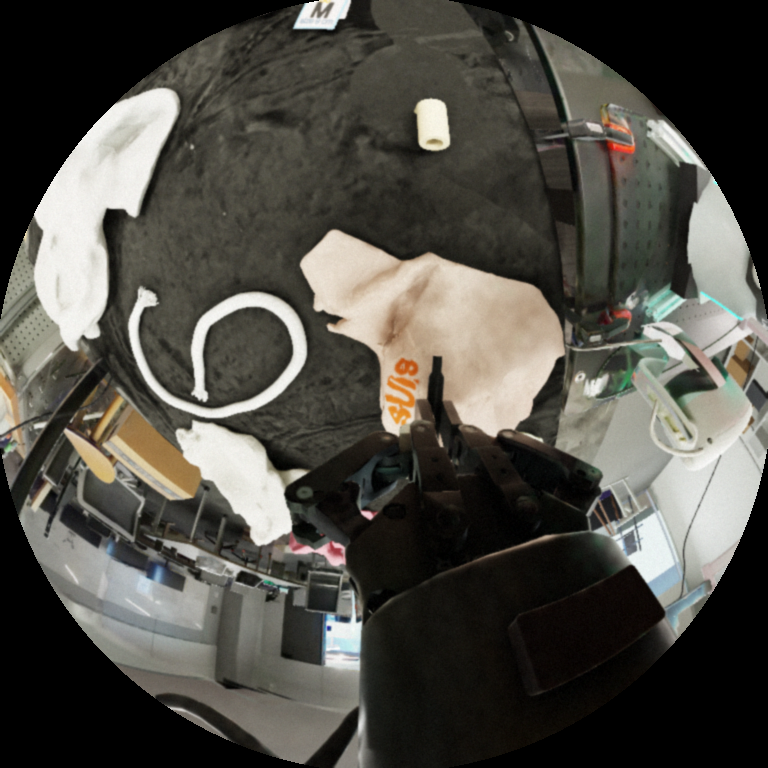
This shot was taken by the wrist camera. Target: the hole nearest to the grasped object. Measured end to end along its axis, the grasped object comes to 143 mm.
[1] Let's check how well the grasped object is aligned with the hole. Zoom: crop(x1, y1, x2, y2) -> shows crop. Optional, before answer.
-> crop(220, 70, 600, 450)
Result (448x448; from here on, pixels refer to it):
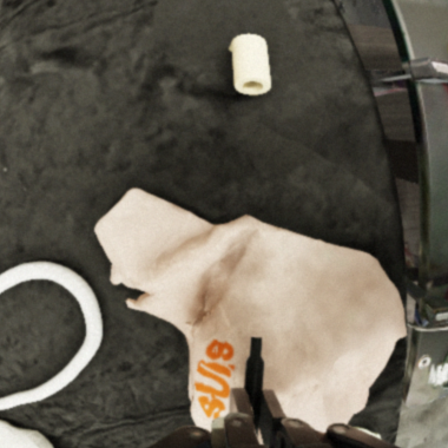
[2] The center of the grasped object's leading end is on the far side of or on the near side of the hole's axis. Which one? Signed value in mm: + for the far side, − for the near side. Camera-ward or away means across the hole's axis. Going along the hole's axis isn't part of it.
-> -6.3
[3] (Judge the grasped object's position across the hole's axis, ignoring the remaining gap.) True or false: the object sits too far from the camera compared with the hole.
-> False
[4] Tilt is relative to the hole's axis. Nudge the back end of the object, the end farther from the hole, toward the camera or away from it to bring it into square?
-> Away from it
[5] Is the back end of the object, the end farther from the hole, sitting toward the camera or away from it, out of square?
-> Toward the camera
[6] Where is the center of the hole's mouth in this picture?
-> (252,86)
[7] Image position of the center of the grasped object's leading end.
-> (256,336)
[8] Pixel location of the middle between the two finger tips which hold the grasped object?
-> (248,407)
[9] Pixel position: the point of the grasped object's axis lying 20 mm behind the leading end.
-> (254,374)
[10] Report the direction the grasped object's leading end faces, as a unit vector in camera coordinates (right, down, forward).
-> [0.01, -0.96, -0.27]
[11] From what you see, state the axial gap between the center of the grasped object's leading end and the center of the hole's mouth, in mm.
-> 140.8 mm
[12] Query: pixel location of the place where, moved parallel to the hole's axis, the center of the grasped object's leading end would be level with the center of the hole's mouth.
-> (252,80)
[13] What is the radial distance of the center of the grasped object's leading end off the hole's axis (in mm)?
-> 6.3 mm
